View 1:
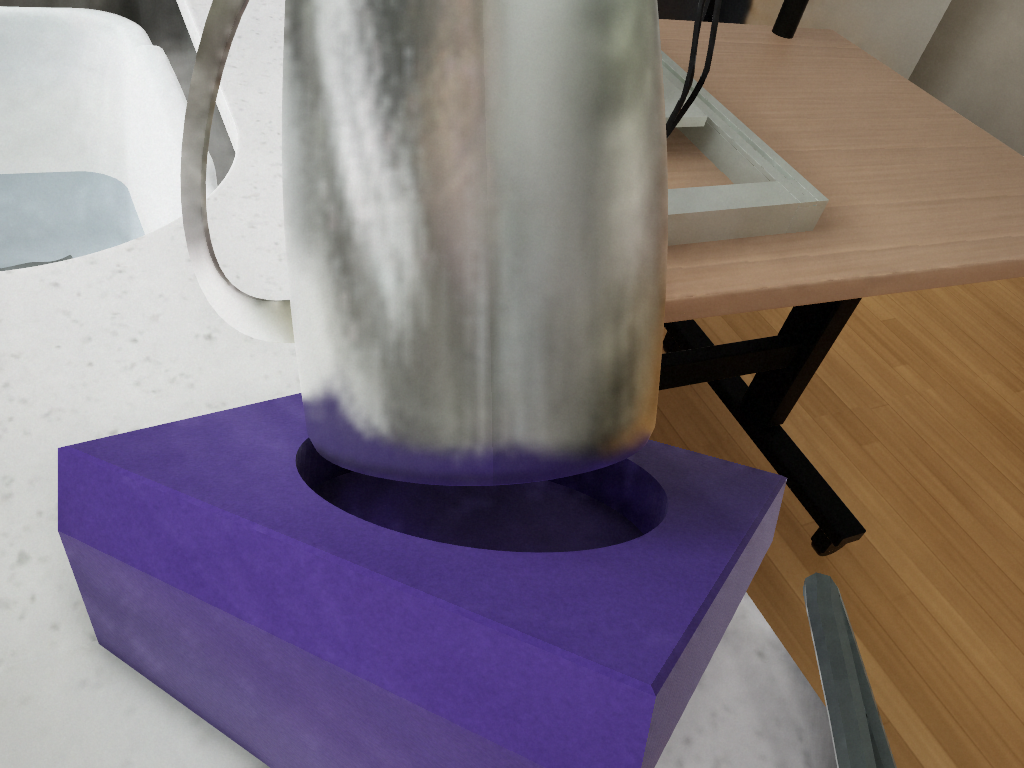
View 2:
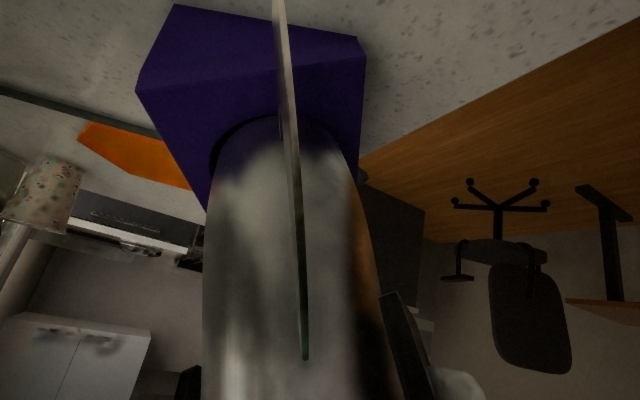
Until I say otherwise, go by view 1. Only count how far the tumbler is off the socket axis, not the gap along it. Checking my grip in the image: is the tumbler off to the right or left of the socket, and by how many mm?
Left, 1.6 mm

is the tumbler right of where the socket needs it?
no

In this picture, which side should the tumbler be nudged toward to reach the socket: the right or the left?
It should be nudged toward the right.

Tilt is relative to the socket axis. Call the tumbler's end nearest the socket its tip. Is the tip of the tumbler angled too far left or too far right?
Too far right

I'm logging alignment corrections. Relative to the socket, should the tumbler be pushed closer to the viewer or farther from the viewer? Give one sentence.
It should be pushed closer to the viewer.

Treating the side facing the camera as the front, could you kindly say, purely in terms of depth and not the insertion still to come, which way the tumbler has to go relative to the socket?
Toward the front
